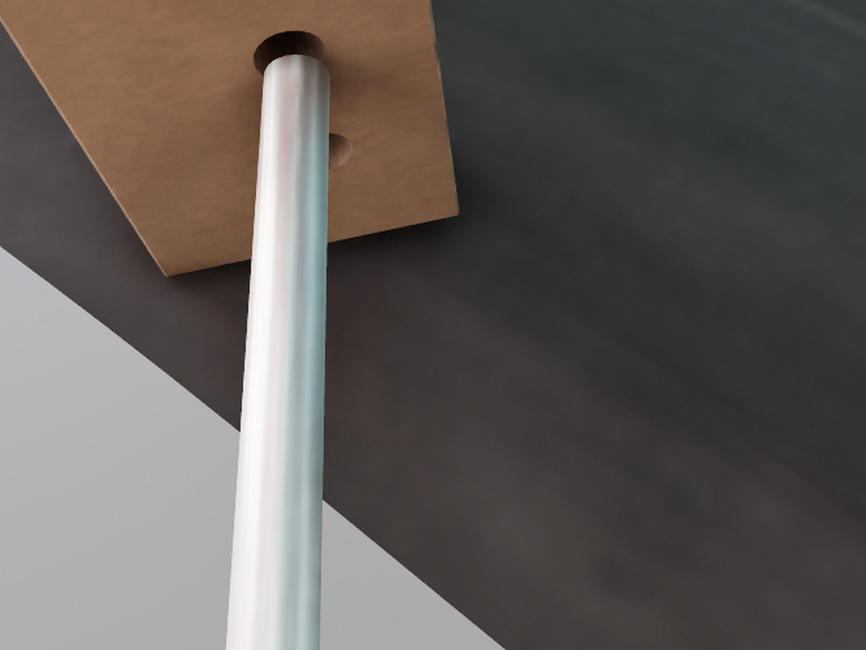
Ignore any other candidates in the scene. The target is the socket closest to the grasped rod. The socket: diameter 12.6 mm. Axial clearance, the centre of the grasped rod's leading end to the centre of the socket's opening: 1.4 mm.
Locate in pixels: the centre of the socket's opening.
(289, 56)

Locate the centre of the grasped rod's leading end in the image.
(296, 76)

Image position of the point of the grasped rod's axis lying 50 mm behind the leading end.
(286, 329)

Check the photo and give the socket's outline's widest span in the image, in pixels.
74 px

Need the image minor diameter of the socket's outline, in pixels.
49 px

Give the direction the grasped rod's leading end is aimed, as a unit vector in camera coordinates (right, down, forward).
[0.07, -0.81, 0.58]

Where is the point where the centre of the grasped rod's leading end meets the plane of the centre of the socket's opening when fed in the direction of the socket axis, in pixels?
(295, 70)

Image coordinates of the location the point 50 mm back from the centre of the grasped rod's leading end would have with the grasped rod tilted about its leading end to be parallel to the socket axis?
(339, 333)

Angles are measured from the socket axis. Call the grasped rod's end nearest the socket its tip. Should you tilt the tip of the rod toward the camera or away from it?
toward

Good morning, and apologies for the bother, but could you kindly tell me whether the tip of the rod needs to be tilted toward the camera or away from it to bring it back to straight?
Toward

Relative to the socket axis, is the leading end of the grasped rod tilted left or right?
right

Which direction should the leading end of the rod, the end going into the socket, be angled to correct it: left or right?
left

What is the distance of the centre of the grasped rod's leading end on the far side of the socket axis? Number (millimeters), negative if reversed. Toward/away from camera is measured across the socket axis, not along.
4
